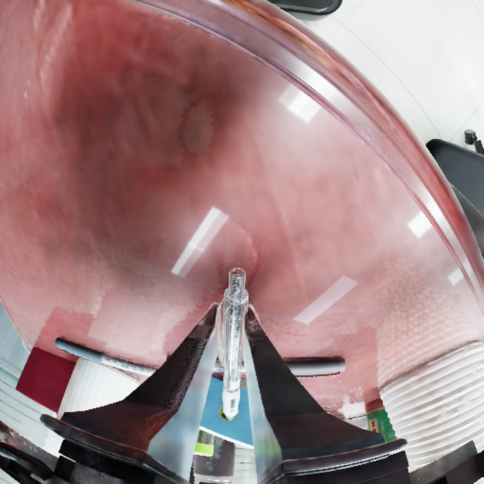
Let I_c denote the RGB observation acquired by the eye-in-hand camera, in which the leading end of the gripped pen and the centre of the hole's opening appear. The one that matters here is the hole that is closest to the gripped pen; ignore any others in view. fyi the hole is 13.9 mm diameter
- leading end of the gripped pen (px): (230, 418)
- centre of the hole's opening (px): (228, 411)
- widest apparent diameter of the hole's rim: 17 px
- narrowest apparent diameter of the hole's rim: 15 px
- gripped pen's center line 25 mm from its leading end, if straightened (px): (230, 414)
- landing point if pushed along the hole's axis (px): (229, 419)
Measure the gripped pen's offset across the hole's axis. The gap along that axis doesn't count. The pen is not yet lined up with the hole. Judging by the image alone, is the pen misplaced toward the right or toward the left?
Toward the right
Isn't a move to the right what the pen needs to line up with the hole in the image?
No
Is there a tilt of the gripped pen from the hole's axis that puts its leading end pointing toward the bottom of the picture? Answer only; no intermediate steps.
yes
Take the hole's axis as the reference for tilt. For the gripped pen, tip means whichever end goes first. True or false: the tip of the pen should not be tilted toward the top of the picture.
False
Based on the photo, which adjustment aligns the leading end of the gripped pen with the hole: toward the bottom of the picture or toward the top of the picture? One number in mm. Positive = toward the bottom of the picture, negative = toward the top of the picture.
-7
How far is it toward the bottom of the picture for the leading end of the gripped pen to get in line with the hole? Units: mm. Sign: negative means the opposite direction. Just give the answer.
-7
